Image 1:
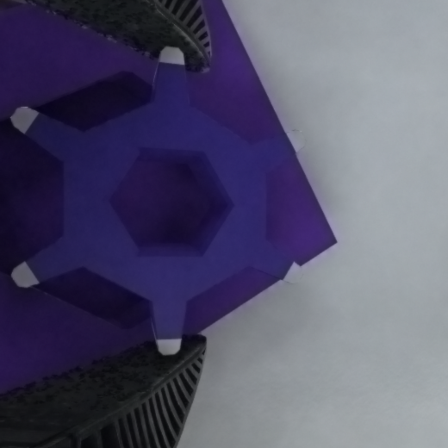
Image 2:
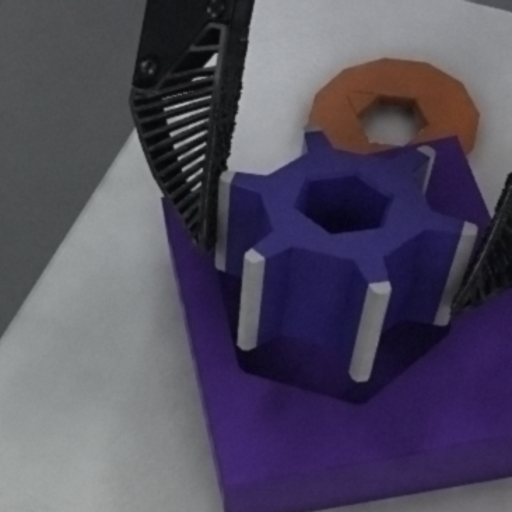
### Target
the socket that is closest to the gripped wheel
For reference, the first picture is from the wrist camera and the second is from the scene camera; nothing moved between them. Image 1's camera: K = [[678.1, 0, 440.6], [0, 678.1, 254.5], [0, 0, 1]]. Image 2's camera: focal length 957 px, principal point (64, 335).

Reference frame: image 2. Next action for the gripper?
Tilt the gripped wheel's rear end 2° to the left and 14° nearer to the camera, pivoting on its leading end. Move the gripped wheel 5.5 mm further from the camera. Then push it straight in.
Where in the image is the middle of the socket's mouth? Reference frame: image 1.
(126, 201)
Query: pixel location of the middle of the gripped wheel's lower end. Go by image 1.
(162, 202)
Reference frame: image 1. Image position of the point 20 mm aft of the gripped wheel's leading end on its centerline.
(166, 203)
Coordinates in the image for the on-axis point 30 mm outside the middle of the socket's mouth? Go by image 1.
(159, 202)
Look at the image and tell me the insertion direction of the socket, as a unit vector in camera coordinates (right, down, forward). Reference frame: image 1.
[-0.63, -0.07, 0.77]
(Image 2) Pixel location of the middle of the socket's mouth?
(329, 299)
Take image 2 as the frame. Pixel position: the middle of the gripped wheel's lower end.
(327, 291)
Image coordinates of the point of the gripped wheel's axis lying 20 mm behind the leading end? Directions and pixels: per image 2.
(335, 244)
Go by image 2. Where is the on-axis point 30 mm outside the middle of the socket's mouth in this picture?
(336, 249)
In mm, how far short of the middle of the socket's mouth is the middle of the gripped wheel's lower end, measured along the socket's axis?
14.3 mm
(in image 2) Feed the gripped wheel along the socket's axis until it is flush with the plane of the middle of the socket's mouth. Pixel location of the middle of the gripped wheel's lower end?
(324, 313)
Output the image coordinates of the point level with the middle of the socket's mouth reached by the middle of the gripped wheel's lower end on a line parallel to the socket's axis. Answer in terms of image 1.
(146, 202)
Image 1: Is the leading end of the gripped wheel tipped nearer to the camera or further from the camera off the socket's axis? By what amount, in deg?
14° further
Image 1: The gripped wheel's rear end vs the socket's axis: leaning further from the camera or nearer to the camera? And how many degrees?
14° nearer
